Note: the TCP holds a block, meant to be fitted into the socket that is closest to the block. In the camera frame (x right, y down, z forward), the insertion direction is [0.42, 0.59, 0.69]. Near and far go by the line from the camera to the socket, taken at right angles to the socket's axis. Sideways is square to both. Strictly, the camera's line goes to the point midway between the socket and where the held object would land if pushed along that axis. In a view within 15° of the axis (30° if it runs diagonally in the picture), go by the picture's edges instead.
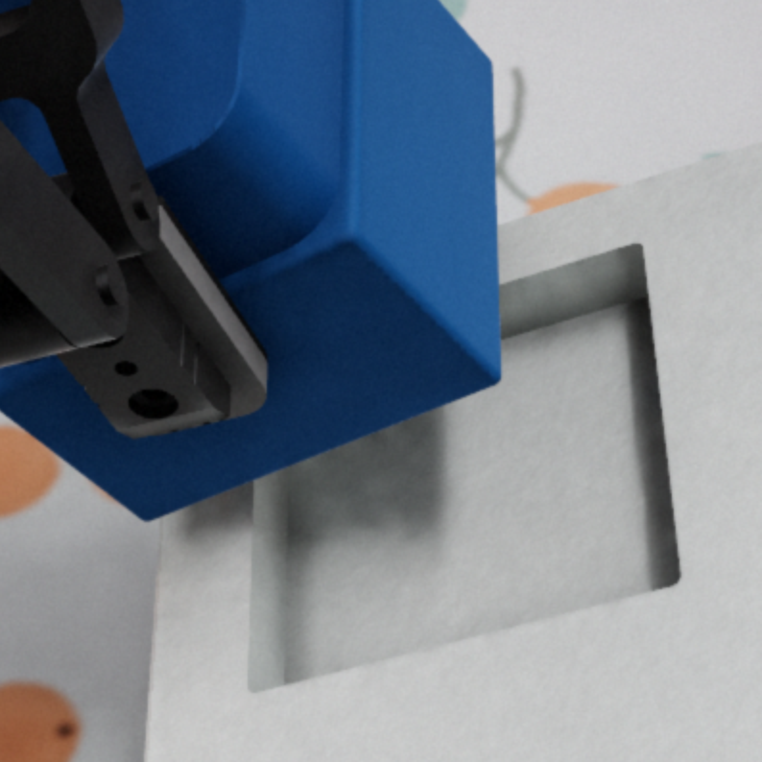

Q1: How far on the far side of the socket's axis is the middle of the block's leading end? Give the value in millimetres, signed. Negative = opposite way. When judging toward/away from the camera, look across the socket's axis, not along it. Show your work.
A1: Leading end at x=322, y=291, socket at x=450, y=461
Gap along the axis ≈ 13.8 mm
Pushed straight in, it lands at x=359, y=348
Its miss has a component of 144.1 px away from the camera
Scale that way ≈ 4.63 px/mm
Offset = 144.1 / 4.63 = 31.1 mm
Final answer: 31.1
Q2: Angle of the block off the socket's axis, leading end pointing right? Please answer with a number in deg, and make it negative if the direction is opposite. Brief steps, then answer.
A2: Leading end at x=322, y=291
30 mm back along its center line: x=202, y=178
If it were straight, that would be at x=234, y=158
The difference has a component of 37.7 px left
At about 7.02 px/mm, that's 37.7 / 7.02 = 5.4 mm
Its rear end leans asin(5.4 / 30) = 10° that way, so its leading end points right
Final answer: 10
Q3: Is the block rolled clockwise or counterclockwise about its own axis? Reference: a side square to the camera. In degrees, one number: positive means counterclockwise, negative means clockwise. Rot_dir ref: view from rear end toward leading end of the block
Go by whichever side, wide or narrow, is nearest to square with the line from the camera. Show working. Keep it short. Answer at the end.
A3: Across its leading end, its midline runs from x=158, y=363 to x=500, y=214
Square to the camera, that would run from x=179, y=442 to x=466, y=139
So it's rolled about 35° clockwise
Final answer: -35
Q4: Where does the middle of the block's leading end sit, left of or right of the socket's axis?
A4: left
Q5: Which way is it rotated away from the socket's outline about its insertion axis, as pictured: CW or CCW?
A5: CW
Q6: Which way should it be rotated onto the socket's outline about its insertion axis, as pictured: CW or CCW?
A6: CCW
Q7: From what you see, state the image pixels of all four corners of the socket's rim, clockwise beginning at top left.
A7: x=258, y=358, x=642, y=240, x=682, y=583, x=246, y=695
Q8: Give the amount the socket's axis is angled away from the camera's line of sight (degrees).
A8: 44°
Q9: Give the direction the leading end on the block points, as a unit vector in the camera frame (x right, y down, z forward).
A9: [0.57, 0.50, 0.65]
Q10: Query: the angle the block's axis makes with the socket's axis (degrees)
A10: 10°
